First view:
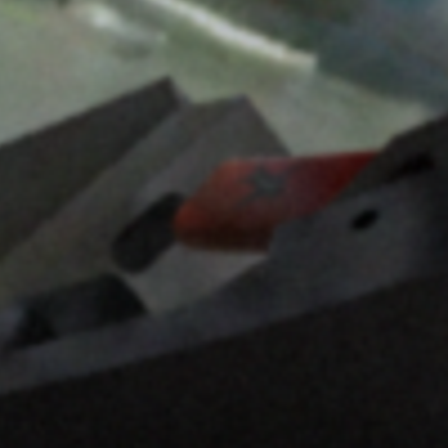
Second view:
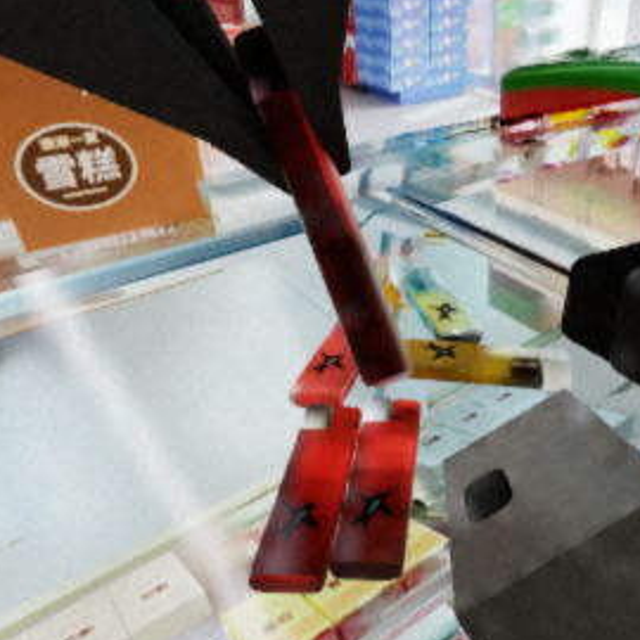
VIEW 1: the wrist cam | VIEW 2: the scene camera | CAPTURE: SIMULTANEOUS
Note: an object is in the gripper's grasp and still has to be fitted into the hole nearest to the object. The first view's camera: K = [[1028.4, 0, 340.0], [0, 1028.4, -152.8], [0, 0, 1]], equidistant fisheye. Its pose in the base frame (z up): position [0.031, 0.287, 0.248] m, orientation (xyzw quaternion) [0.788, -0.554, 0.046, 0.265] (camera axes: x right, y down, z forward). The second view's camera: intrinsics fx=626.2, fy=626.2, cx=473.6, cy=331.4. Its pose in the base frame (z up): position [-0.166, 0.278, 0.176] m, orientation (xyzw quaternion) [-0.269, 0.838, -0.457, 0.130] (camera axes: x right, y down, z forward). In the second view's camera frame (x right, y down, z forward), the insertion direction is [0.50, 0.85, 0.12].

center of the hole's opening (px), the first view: (152, 233)
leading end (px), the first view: (207, 205)
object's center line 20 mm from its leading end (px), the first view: (272, 204)
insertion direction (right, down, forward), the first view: [-0.53, 0.29, 0.80]
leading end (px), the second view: (391, 381)
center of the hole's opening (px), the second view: (486, 493)
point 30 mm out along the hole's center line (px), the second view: (415, 377)
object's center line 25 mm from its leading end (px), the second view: (351, 277)
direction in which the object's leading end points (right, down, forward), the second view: [0.37, 0.93, -0.08]
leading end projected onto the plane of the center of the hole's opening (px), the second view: (463, 498)
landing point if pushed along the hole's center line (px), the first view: (152, 203)
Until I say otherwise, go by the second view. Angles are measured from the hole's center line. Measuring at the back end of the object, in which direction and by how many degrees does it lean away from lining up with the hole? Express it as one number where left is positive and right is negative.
-10.5°
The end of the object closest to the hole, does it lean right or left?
It leans left.
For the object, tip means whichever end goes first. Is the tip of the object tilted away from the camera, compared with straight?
No
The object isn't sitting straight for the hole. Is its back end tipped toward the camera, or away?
Away
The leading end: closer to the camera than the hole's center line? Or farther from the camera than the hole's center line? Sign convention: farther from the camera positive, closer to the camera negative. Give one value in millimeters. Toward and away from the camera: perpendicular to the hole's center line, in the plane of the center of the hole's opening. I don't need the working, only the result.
5.4
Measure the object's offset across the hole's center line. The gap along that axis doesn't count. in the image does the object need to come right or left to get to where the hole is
right
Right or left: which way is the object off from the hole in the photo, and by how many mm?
Left, 4.9 mm
